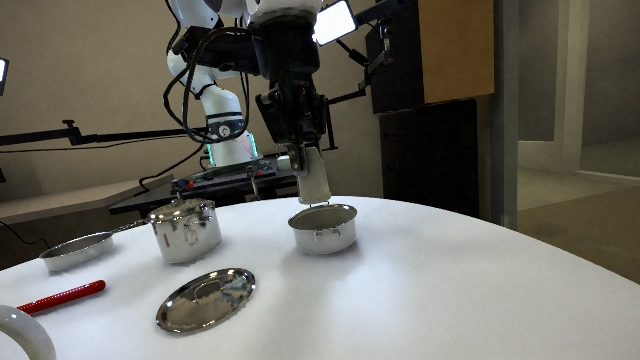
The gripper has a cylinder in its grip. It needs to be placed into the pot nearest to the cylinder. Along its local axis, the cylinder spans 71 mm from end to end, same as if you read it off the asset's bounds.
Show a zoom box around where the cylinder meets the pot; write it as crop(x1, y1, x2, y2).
crop(240, 130, 390, 280)
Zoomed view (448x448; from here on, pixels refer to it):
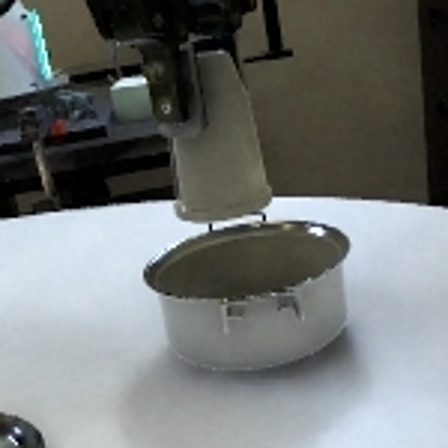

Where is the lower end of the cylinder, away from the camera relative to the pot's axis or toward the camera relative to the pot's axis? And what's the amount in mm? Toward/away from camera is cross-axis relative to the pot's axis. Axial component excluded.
Hard to tell from this view: probably between 20.0 mm toward and 3.0 mm toward. A closer look or another angle would help.

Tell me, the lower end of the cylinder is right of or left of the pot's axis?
Left

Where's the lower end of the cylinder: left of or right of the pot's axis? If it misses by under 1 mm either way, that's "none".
Left

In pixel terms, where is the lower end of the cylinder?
[224, 207]

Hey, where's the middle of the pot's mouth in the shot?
[246, 255]

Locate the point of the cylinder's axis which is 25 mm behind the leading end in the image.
[215, 155]

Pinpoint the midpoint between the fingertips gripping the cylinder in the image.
[208, 126]

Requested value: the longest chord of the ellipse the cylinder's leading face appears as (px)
99

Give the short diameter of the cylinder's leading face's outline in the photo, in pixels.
28

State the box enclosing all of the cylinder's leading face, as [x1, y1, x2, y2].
[175, 191, 272, 224]

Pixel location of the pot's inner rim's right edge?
[344, 238]

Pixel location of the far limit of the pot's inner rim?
[240, 225]

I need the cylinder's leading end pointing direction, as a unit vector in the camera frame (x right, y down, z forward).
[0.16, 0.97, 0.21]

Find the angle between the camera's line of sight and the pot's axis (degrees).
70.1

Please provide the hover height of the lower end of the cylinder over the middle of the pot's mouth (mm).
27.3

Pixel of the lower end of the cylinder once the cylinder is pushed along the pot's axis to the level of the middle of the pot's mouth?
[233, 262]
